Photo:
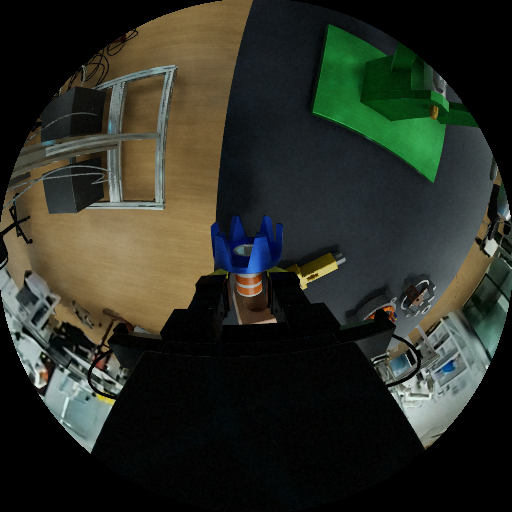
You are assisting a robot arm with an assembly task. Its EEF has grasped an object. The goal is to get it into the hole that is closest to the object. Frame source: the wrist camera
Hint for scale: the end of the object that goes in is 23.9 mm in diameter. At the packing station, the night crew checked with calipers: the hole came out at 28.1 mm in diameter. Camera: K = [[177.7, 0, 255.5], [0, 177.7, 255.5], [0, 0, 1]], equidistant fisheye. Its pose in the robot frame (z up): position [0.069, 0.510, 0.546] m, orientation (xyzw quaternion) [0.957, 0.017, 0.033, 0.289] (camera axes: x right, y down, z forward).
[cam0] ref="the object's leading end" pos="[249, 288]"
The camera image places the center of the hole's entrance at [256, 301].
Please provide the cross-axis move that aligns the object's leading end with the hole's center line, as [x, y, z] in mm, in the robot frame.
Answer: [7.0, 0.5, -1.8]
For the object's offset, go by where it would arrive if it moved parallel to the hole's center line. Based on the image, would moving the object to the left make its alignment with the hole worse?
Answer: Yes
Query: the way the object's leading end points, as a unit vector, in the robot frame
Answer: [0.07, -0.99, 0.11]
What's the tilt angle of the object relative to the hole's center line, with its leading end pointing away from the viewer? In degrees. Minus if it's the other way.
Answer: -6
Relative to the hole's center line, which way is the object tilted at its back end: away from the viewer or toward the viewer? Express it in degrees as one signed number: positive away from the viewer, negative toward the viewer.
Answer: 6
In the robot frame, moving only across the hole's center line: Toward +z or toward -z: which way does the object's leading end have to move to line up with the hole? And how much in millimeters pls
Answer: -z, 2 mm
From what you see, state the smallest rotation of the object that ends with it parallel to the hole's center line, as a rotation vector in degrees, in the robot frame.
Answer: [6, 0, 0]
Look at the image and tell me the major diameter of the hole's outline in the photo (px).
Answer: 27 px
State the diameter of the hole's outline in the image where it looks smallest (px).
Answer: 20 px
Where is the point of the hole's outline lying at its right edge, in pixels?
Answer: [270, 300]
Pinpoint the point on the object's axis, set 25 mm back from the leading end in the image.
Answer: [248, 266]
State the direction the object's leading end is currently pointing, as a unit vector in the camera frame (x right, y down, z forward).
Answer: [0.02, 0.89, 0.46]
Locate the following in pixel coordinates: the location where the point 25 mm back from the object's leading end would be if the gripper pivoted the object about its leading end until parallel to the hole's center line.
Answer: [248, 267]
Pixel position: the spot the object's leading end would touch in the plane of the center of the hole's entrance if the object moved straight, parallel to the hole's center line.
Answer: [250, 303]
